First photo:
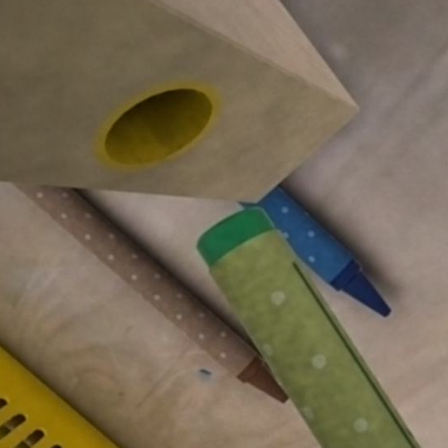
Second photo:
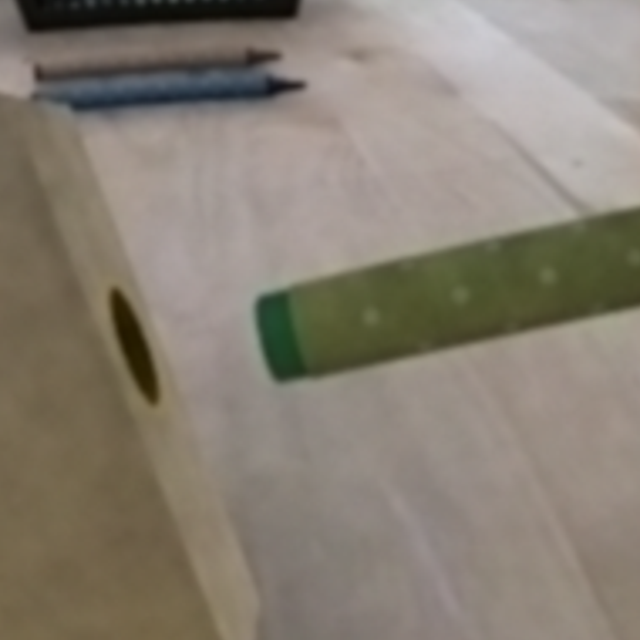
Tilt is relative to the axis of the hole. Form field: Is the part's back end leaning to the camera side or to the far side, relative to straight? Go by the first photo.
The back end leans 6° to the far side.
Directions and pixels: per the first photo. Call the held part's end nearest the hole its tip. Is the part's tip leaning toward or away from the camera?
It's leaning toward the camera.
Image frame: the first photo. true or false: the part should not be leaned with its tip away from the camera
false
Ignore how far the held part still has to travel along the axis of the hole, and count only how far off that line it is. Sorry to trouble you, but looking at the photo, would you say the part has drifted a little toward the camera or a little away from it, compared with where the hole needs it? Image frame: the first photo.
away
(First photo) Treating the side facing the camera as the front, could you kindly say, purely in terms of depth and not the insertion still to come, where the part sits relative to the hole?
Behind it
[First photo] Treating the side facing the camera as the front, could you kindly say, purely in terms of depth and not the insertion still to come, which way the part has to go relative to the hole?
Toward the front
